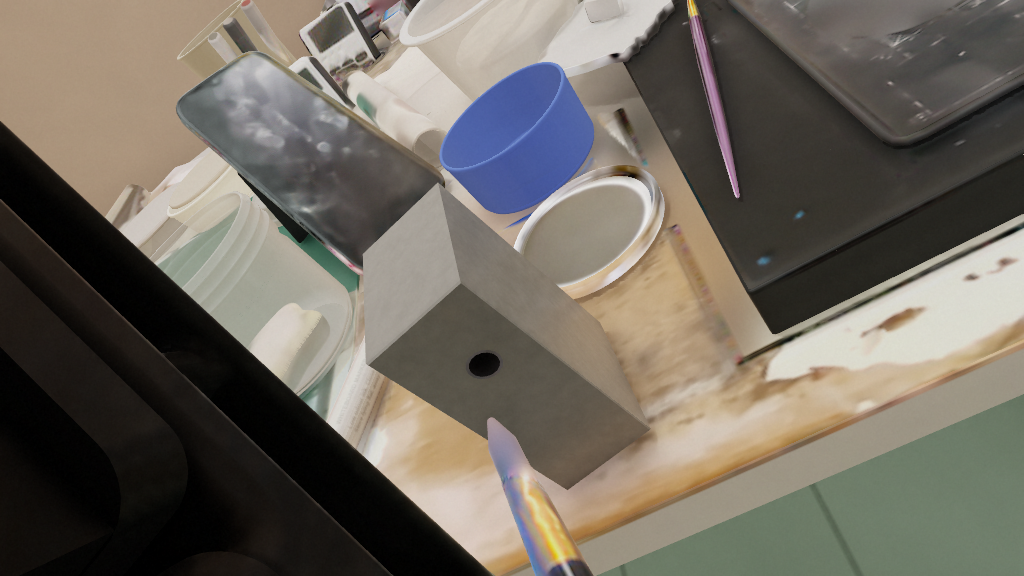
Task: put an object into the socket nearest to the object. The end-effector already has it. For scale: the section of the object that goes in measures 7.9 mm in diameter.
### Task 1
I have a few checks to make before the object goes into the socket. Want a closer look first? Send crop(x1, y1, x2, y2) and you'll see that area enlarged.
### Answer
crop(270, 196, 650, 576)
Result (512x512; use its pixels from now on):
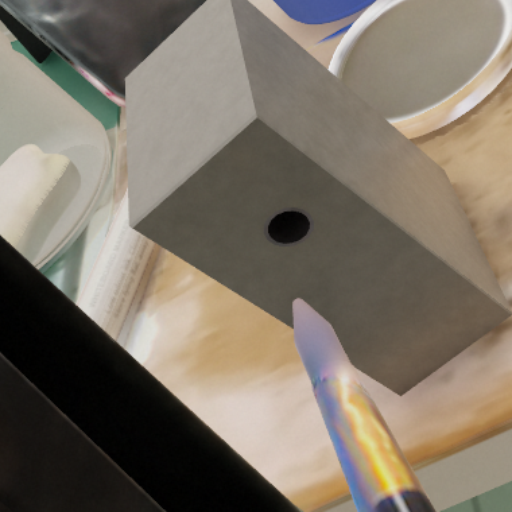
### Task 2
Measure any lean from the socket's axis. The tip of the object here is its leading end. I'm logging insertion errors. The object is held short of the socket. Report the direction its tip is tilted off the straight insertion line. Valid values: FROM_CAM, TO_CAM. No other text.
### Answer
FROM_CAM
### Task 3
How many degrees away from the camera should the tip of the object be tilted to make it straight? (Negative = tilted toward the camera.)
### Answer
-11°
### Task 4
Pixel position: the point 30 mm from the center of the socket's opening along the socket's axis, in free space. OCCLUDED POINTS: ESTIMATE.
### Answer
[315, 338]
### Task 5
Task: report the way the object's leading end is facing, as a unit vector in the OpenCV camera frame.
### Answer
[-0.28, -0.37, 0.89]
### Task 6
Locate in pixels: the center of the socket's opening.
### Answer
[288, 227]
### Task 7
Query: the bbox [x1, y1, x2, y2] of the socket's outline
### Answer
[268, 210, 309, 243]
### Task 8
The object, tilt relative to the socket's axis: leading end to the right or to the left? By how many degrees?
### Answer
Left, 7°
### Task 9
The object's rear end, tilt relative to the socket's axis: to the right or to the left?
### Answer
Right
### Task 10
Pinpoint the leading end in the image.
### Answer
[298, 303]
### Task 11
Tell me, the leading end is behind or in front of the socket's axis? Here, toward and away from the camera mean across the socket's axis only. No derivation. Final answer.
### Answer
In front
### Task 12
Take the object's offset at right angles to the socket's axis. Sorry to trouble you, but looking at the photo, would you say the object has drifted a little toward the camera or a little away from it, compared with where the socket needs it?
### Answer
toward
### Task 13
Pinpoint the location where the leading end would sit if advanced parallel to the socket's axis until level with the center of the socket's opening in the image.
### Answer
[275, 201]
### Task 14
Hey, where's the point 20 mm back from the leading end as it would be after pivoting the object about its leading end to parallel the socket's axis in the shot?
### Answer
[318, 395]
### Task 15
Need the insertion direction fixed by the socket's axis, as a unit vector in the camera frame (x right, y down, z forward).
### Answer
[-0.18, -0.56, 0.81]
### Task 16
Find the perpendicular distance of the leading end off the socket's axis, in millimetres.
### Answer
7.7 mm
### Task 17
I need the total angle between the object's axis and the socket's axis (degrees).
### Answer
13°
